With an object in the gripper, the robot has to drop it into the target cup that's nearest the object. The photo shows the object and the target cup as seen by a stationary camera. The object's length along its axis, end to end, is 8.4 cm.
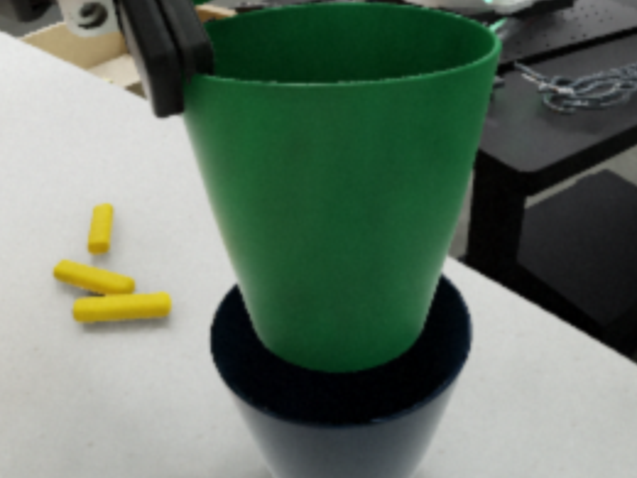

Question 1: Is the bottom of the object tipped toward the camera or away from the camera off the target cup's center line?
Toward
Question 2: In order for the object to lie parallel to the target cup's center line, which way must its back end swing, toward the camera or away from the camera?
Toward
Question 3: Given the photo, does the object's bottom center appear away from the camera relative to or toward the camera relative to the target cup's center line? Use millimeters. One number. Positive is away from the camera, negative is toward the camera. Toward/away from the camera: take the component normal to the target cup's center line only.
0
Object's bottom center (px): (338, 313)
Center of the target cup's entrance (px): (340, 321)
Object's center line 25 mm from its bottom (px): (337, 242)
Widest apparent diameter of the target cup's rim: 252 px
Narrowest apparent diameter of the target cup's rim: 177 px
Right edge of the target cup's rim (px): (466, 315)
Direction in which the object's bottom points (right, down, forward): [0.08, 0.83, 0.56]
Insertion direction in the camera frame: [0.10, 0.78, 0.62]
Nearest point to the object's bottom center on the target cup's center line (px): (340, 314)
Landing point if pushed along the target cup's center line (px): (338, 320)
